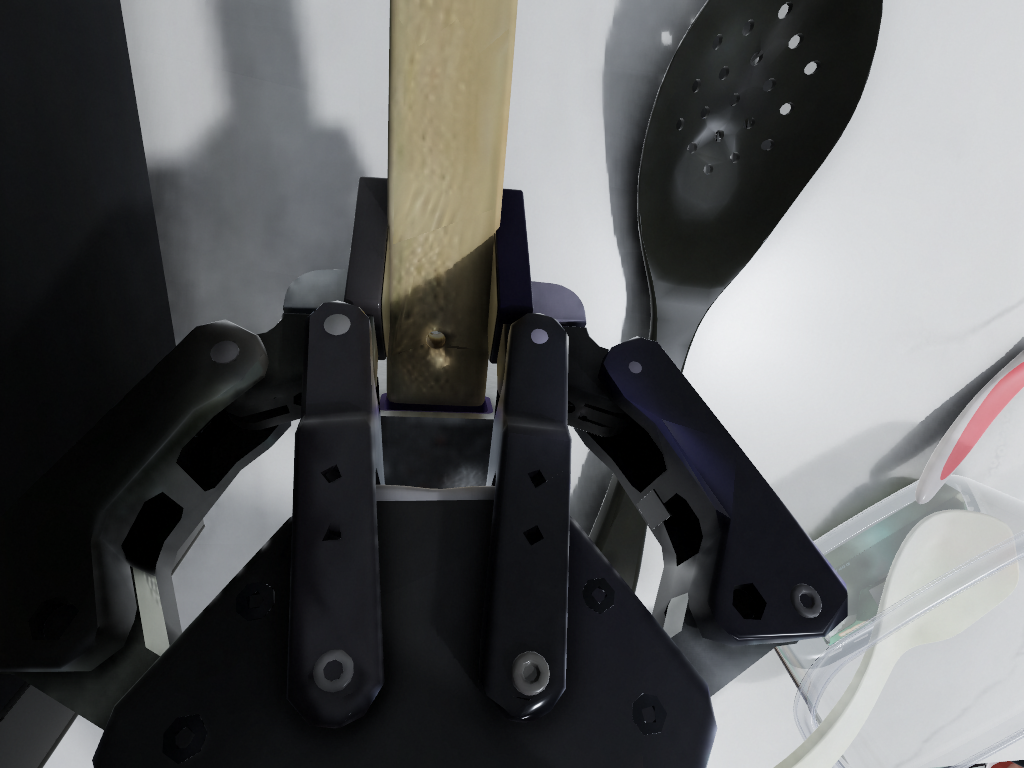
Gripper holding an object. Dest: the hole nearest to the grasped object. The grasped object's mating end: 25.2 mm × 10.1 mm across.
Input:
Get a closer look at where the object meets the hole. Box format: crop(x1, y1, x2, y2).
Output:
crop(230, 0, 680, 450)
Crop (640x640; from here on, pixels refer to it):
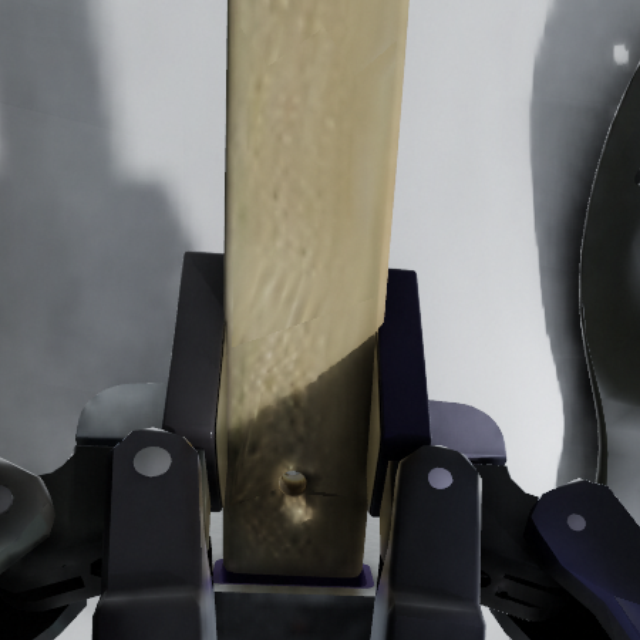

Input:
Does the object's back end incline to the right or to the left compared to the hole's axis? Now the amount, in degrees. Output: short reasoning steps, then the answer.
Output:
Leading end at [293, 566]
50 mm back along its center line: [308, 288]
If it were straight, that would be at [306, 284]
The difference has a component of 1.4 px to the right
At about 6.26 px/mm, that's 1.4 / 6.26 = 0.2 mm
Its back end leans asin(0.2 / 50) = 0° that way
Answer: 0°

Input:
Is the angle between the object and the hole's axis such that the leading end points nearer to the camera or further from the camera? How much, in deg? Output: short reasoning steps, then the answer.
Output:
If it were straight, the object would be seen about 69° from end-on
It's seen about 61° from end-on
Its back end leans 69 - 61 = 8° nearer to the camera, so its leading end points further from the camera
Answer: Further, 8°

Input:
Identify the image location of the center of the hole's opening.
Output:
[293, 573]

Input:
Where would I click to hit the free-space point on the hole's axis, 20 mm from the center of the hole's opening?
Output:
[298, 468]

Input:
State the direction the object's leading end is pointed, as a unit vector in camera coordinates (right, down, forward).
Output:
[-0.11, 0.89, 0.45]

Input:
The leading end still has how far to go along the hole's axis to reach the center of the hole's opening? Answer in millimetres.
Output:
1.2 mm

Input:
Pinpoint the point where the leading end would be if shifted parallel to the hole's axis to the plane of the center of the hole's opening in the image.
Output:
[293, 572]

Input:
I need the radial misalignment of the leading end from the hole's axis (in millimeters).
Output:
0.5 mm
